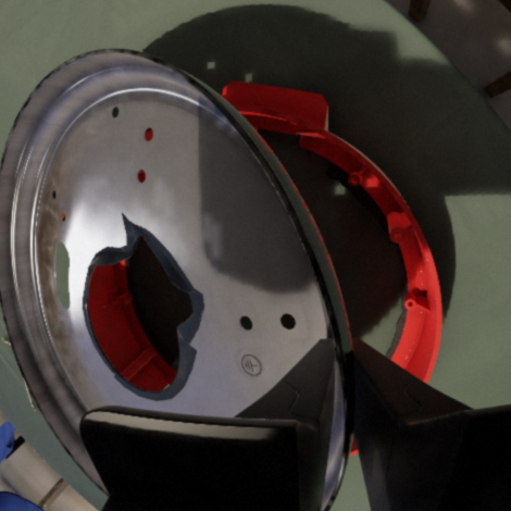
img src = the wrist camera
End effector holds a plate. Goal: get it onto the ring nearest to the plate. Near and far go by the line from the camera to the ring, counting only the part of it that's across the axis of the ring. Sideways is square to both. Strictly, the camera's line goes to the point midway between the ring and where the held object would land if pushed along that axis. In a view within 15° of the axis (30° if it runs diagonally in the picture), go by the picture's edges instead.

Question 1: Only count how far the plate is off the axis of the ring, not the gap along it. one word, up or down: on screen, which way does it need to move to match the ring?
down
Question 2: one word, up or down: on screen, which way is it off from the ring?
up
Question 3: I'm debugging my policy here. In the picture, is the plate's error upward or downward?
Upward
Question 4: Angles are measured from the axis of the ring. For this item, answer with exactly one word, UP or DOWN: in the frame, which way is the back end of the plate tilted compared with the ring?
UP
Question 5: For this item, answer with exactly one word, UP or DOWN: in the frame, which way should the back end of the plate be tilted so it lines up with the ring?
DOWN
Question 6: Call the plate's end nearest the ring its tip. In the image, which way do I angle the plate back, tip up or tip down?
Tip up
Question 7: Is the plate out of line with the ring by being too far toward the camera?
No
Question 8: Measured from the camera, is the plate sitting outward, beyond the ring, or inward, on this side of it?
Outward
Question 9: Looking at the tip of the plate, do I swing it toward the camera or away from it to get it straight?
Away
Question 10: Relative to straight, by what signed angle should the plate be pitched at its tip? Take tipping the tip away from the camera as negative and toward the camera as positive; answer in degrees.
-5°
